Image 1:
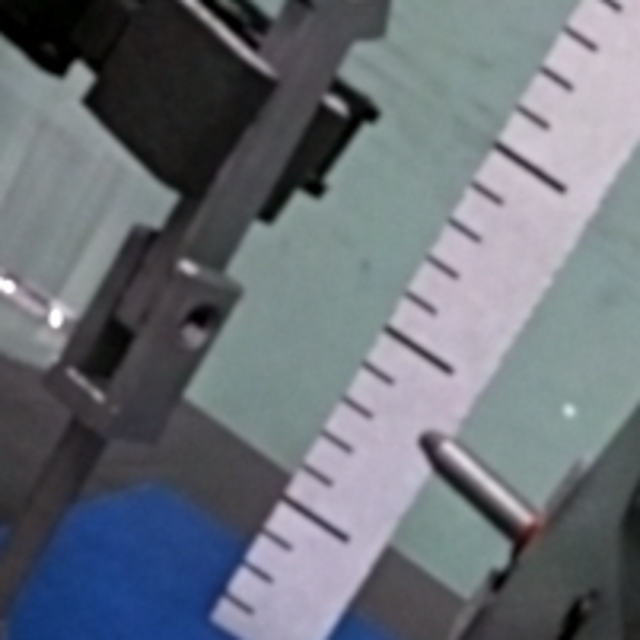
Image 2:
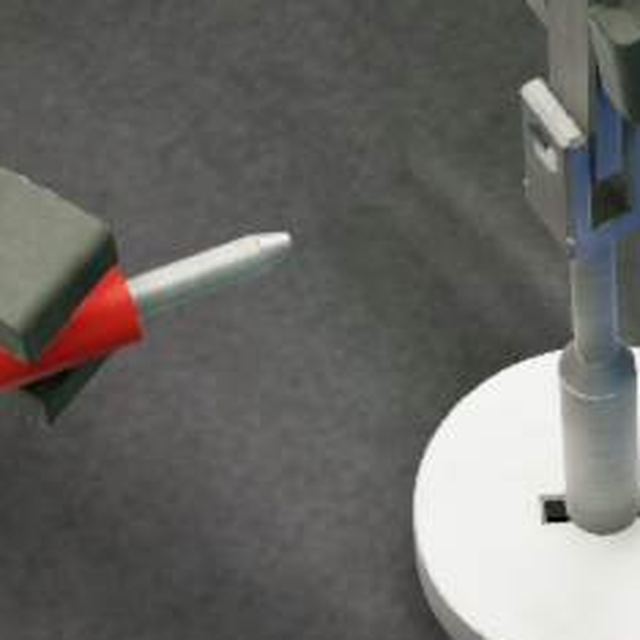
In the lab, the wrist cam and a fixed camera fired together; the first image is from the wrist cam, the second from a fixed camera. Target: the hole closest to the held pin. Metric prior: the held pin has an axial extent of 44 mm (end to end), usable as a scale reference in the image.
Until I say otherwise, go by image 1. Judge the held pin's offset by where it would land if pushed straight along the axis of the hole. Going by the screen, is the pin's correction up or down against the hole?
The correction is down on the screen.
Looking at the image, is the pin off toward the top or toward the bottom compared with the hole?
It's off toward the top of the image.
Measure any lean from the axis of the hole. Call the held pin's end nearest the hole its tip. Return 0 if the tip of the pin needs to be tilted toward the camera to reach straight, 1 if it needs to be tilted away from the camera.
0
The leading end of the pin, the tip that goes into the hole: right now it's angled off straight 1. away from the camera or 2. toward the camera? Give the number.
1
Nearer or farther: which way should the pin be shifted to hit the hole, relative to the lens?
Farther
